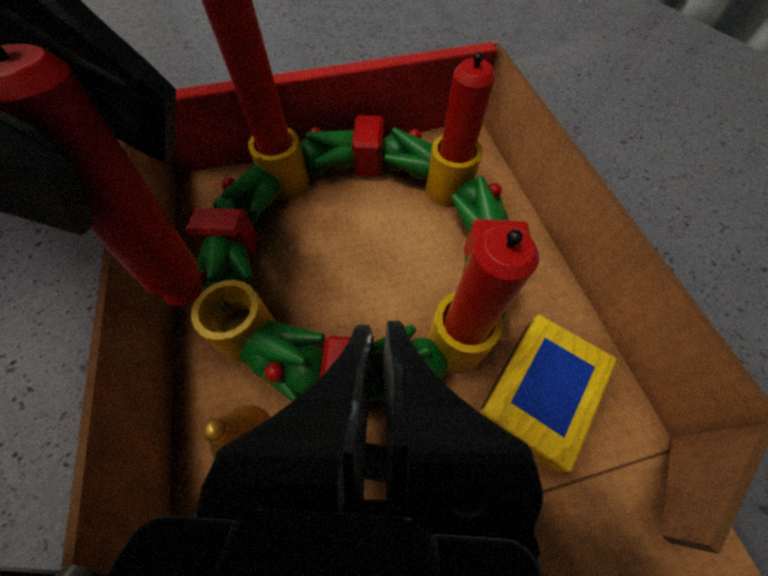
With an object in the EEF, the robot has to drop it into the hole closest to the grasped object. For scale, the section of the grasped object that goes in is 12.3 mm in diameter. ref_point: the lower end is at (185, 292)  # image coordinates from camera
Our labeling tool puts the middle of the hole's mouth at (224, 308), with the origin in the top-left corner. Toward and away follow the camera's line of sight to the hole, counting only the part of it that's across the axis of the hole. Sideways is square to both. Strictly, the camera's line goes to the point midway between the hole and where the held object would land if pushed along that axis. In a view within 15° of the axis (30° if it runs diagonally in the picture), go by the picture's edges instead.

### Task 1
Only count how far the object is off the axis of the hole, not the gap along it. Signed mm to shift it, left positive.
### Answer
-5.4 mm
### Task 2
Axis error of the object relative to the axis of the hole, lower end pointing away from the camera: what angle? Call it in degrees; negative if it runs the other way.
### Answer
-3
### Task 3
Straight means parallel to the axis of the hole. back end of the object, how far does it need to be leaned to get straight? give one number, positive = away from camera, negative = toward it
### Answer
-3°
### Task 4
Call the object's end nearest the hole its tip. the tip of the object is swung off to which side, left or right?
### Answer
left
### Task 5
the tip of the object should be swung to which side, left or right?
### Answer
right
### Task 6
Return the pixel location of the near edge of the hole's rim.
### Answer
(241, 324)
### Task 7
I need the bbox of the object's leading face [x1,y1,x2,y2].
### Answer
[165, 277, 204, 307]
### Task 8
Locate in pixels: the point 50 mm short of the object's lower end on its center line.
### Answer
(83, 162)
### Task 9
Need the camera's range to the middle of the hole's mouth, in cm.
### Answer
14.0 cm
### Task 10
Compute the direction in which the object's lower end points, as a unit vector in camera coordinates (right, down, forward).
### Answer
[-0.03, 0.56, 0.83]
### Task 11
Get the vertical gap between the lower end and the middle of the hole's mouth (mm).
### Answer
12.6 mm
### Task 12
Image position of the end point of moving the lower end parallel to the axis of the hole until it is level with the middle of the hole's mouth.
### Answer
(202, 308)
